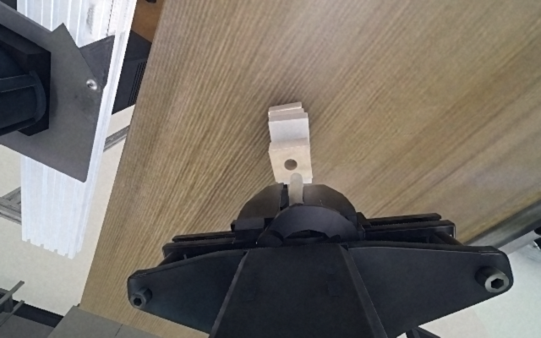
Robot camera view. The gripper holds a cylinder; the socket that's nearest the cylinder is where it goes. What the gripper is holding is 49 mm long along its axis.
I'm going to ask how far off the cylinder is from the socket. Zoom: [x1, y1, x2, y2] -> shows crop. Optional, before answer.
[250, 140, 350, 240]
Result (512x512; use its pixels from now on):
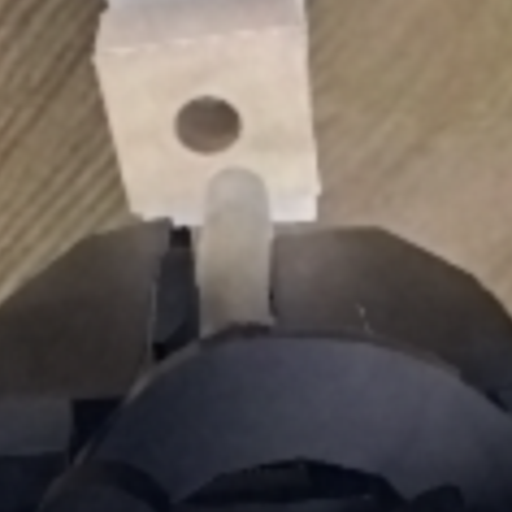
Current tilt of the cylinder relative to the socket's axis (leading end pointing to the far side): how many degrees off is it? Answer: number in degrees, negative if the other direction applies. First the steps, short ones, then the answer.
If it were straight, the cylinder would be seen about 34° from end-on
It's seen about 18° from end-on
Its back end leans 34 - 18 = 16° to the near side, so its leading end points to the far side
Answer: 16
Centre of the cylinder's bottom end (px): (235, 197)
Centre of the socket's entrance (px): (207, 126)
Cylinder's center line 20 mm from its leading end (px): (238, 251)
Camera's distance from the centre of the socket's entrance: 17.0 cm
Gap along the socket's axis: 18.5 mm
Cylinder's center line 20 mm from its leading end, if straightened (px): (237, 291)
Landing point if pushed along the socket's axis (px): (234, 127)
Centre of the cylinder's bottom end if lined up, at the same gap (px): (206, 196)
